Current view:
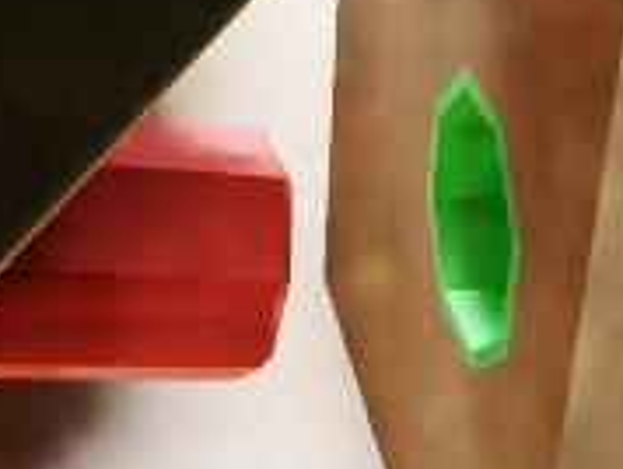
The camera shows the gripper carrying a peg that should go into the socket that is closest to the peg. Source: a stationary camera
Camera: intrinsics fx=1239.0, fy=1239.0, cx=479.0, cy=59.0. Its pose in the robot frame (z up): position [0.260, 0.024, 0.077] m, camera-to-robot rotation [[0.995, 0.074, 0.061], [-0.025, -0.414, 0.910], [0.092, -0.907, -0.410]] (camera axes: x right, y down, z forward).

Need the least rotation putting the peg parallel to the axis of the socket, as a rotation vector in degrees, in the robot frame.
[3, -9, -1]

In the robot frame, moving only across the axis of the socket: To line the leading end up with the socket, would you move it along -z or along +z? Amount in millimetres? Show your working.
Move toward the bottom of the picture ≈ -1.1 mm, along [0.15, -0.53, -0.83]
Move to the far side ≈ 1.8 mm, along [-0.22, 0.80, -0.55]
z: -1.1 × -0.83 + 1.8 × -0.55 = -0.1 mm
So: 0.1 mm -z

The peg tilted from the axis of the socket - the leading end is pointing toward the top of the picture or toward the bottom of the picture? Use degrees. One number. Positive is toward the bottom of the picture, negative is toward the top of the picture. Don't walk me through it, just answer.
8

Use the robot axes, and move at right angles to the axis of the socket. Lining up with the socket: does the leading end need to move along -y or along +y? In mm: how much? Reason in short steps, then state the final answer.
Move toward the bottom of the picture ≈ -1.1 mm, along [0.15, -0.53, -0.83]
Move to the far side ≈ 1.8 mm, along [-0.22, 0.80, -0.55]
y: -1.1 × -0.53 + 1.8 × 0.8 = 2.0 mm
So: 2.0 mm +y

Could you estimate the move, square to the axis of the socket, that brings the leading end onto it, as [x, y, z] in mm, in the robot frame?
[-0.6, 2.0, -0.1]

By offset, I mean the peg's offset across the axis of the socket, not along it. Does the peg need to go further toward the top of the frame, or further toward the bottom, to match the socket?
Further toward the top

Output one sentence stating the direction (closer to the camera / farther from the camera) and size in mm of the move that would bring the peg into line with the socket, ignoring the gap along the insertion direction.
Move it 1.8 mm farther from the camera.

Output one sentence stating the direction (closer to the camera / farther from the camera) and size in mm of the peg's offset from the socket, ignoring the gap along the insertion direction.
The peg is 1.8 mm closer to the camera.

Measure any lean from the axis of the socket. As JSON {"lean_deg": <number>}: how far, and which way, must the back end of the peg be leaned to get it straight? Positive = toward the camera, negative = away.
{"lean_deg": -6}

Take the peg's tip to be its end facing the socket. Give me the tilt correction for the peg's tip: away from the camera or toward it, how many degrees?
Toward the camera, 6°
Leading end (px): (265, 255)
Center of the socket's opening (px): (468, 220)
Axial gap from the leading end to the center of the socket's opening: 13.3 mm
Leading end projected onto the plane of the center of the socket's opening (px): (477, 236)
